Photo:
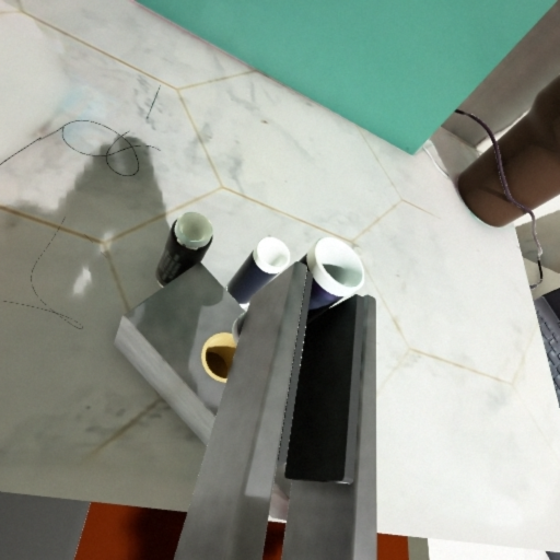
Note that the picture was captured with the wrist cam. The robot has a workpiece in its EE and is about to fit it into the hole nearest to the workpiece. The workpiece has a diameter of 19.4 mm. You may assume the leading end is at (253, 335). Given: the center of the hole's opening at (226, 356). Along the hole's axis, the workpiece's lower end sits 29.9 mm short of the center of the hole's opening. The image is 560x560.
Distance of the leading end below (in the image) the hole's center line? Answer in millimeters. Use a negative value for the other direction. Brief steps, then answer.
Leading end at (253, 335), hole at (226, 356)
Gap along the axis ≈ 29.9 mm
Pushed straight in, it lands at (229, 355)
Its miss has a component of 2.3 px toward the top of the picture
Scale that way ≈ 2.08 px/mm
Offset = 2.3 / 2.08 = 1.1 mm
Answer: -1.1
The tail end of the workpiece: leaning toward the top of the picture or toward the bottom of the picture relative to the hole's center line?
up
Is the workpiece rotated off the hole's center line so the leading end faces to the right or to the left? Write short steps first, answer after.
Leading end at (253, 335)
50 mm back along its center line: (326, 274)
If it were straight, that would be at (315, 286)
The difference has a component of 13.5 px to the right
At about 2.83 px/mm, that's 13.5 / 2.83 = 4.8 mm
Its tail end leans asin(4.8 / 50) = 6° that way, so its leading end points to the left
Answer: left
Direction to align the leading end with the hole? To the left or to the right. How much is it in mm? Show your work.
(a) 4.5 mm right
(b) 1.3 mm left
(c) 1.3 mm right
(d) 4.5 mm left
Leading end at (253, 335), hole at (226, 356)
Gap along the axis ≈ 29.9 mm
Pushed straight in, it lands at (229, 355)
Its miss has a component of 2.7 px to the right
Scale that way ≈ 2.04 px/mm
Offset = 2.7 / 2.04 = 1.3 mm
Answer: b
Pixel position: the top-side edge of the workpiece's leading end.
(252, 315)
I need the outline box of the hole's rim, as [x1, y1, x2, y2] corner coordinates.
[205, 336, 246, 378]
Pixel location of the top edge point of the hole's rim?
(227, 336)
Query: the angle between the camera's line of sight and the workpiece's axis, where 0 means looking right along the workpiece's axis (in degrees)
37
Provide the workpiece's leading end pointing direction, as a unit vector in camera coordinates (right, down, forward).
[-0.52, 0.50, 0.70]
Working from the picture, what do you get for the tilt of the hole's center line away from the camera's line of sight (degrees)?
24
